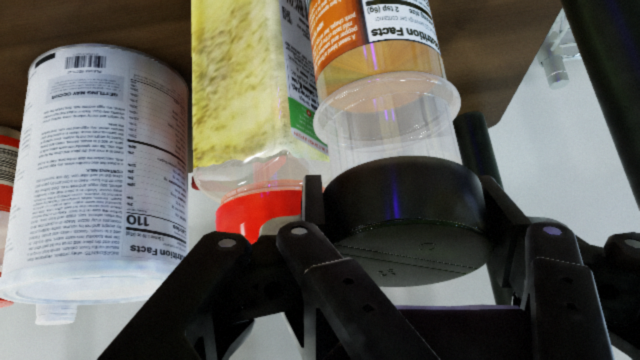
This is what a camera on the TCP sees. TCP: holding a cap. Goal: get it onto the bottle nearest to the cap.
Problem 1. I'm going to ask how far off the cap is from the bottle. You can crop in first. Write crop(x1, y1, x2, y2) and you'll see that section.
crop(210, 70, 500, 360)
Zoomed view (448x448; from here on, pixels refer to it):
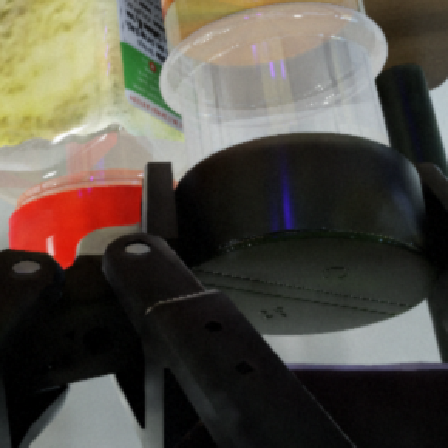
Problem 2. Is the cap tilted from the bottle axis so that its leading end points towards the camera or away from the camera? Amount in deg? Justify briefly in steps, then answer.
If it were straight, the cap would be seen about 73° from end-on
It's seen about 61° from end-on
Its rear end leans 73 - 61 = 12° towards the camera, so its leading end points away from the camera
Final answer: Away, 12 deg
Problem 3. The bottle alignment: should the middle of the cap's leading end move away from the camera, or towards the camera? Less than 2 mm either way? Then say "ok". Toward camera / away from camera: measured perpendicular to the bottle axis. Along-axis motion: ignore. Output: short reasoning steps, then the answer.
Leading end at (293, 200), bottle at (274, 85)
Gap along the axis ≈ 29.0 mm
Pushed straight on, it lands at (272, 86)
Its miss has a component of 0.5 px away from the camera
Scale that way ≈ 1.85 px/mm
Offset = 0.5 / 1.85 = 0.3 mm
Final answer: ok
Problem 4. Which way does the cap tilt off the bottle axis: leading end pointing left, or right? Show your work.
Leading end at (293, 200)
20 mm back along its center line: (301, 282)
If it were straight, that would be at (308, 287)
The difference has a component of 6.1 px left
At about 4.74 px/mm, that's 6.1 / 4.74 = 1.3 mm
Its rear end leans asin(1.3 / 20) = 4° that way, so its leading end points right
Final answer: Right
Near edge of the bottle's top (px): (264, 30)
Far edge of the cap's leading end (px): (300, 250)
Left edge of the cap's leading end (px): (175, 213)
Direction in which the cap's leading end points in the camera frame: [0.00, -0.85, 0.52]
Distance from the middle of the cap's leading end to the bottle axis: 0.5 mm
